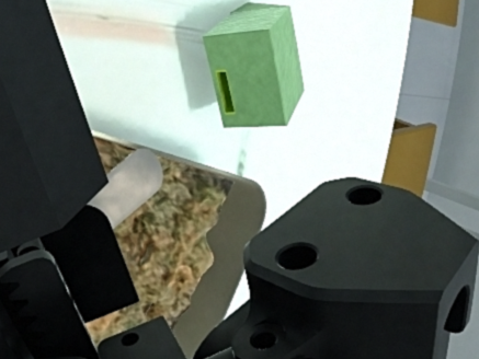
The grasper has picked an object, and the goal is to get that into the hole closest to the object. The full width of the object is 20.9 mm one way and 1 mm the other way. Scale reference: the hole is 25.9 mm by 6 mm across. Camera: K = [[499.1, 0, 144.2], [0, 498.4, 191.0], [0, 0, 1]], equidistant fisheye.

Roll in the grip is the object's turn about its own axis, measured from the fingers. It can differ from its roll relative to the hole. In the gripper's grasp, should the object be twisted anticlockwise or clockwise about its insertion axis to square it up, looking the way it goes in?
Clockwise

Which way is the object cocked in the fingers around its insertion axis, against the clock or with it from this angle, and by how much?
Against the clock, 16°

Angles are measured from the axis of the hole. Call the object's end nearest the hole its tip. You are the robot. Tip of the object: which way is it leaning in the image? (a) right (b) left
a

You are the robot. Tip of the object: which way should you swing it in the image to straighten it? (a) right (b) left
b

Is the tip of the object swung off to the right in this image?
Yes.

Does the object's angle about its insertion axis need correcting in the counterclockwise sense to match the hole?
No.

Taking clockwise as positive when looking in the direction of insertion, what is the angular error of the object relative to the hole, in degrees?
-19°

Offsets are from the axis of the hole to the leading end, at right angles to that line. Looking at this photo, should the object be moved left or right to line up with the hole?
It should be moved right.

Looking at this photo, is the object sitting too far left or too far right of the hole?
It's sitting too far left.
